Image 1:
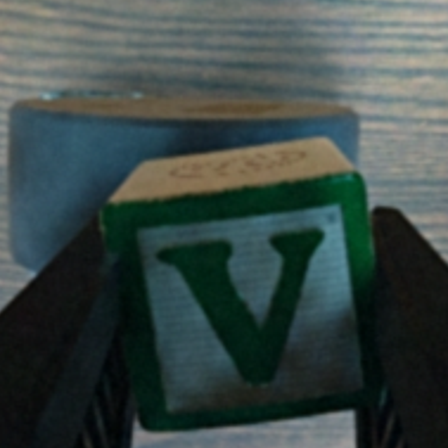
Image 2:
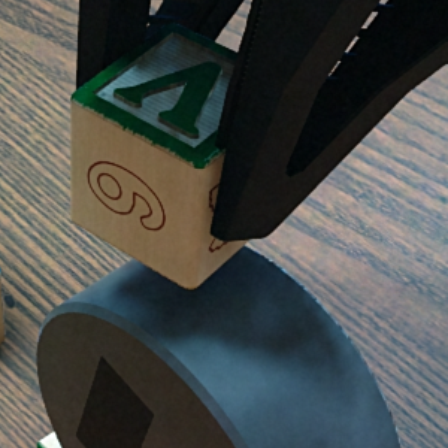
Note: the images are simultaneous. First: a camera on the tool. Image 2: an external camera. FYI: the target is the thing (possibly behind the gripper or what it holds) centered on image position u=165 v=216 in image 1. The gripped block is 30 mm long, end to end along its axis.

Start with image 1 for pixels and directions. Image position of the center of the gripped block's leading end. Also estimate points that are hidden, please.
(246, 243)
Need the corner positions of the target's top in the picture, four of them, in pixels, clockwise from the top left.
(114, 120), (218, 122), (215, 307), (114, 302)
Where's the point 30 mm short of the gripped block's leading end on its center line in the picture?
(248, 314)
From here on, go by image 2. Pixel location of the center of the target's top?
(219, 303)
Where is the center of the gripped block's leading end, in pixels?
(176, 214)
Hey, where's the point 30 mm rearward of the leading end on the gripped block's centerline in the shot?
(185, 88)
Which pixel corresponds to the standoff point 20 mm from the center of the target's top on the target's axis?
(225, 227)
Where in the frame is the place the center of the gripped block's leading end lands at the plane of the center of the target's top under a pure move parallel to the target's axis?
(174, 261)
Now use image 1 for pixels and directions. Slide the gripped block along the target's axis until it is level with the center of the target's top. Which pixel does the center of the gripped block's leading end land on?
(246, 225)
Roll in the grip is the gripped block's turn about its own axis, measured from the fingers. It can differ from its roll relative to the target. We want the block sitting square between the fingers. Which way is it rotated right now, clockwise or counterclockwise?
Right now it's rotated counterclockwise, by 8°.
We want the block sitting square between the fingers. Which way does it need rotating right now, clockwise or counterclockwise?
It needs rotating clockwise, by 8°.
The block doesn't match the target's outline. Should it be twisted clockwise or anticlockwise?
clockwise
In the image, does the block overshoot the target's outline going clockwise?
No.
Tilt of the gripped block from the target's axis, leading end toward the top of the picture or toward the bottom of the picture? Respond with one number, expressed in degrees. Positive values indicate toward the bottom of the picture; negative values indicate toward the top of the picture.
-1
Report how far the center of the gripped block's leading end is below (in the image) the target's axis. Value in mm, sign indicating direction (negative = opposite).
1
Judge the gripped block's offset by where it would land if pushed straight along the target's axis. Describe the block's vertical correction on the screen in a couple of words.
Move it up
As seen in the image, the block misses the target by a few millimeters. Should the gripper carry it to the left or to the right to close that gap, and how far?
To the left, 13 mm
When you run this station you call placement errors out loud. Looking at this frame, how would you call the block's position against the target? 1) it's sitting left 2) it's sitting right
2
